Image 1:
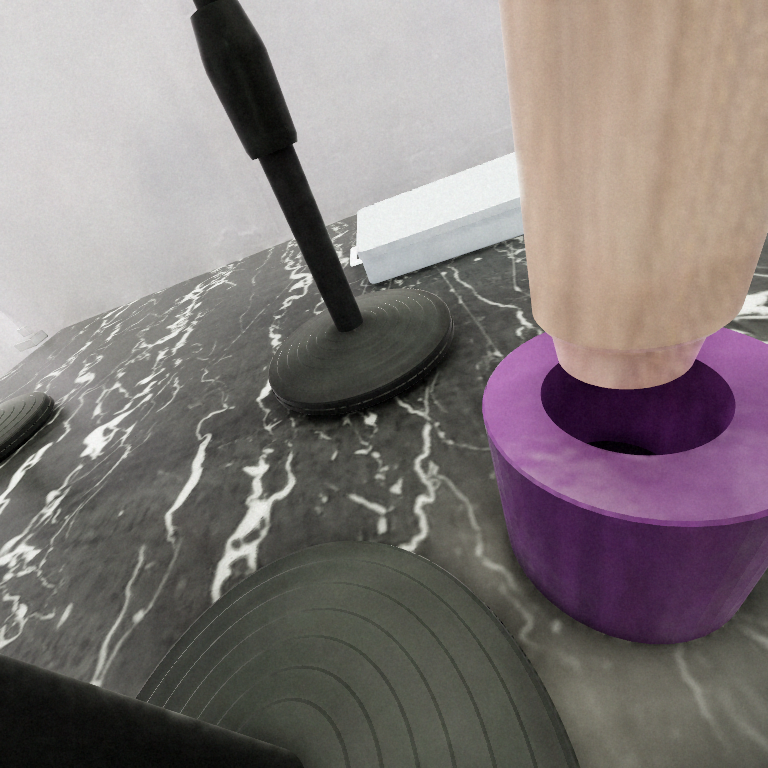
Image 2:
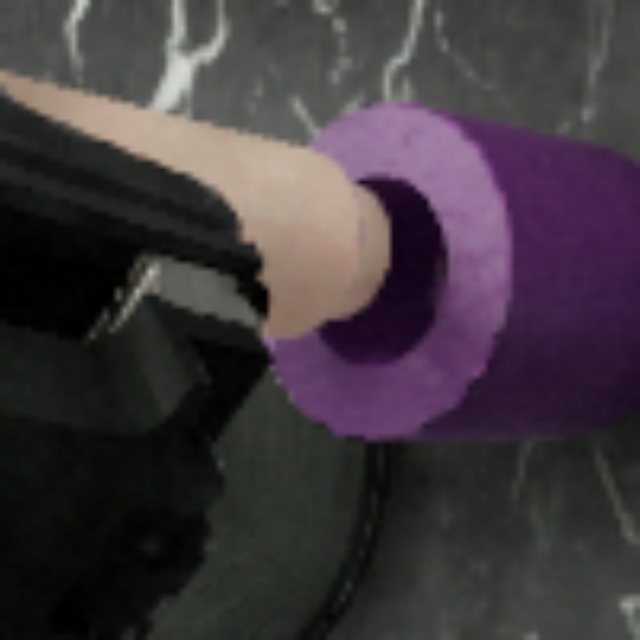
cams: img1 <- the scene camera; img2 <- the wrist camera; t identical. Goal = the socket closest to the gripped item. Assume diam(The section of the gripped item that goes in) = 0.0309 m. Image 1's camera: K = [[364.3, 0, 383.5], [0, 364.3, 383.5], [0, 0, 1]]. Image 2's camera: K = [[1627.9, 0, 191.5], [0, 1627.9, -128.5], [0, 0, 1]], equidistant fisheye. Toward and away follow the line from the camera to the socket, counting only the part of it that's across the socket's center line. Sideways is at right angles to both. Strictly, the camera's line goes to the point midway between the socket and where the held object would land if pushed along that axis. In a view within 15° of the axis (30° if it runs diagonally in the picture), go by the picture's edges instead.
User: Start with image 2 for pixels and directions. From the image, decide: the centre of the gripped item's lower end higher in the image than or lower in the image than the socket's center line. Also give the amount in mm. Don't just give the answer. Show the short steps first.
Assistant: Leading end at (343, 250), socket at (373, 270)
Gap along the axis ≈ 7.5 mm
Pushed straight in, it lands at (374, 254)
Its miss has a component of 16.1 px up in the image
Scale that way ≈ 6.05 px/mm
Offset = 16.1 / 6.05 = 2.7 mm
Answer: higher, 2.7 mm
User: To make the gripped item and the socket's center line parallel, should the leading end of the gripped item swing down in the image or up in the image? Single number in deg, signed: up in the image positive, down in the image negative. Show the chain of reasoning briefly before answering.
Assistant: Leading end at (343, 250)
10 mm back along its center line: (299, 244)
If it were straight, that would be at (299, 245)
The difference has a component of 1.2 px up in the image
At about 6.34 px/mm, that's 1.2 / 6.34 = 0.2 mm
Its rear end leans asin(0.2 / 10) = 1° that way, so its leading end points down in the image
Answer: +1
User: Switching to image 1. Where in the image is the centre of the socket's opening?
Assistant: (627, 391)
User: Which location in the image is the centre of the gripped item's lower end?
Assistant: (620, 355)
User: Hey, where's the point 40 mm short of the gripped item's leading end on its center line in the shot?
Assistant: (640, 108)
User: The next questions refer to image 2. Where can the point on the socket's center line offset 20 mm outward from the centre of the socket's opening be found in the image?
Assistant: (286, 260)
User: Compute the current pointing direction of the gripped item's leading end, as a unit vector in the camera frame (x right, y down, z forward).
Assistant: [0.74, 0.26, 0.61]
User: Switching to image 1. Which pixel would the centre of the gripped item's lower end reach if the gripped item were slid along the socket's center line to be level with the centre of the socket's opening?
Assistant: (617, 384)
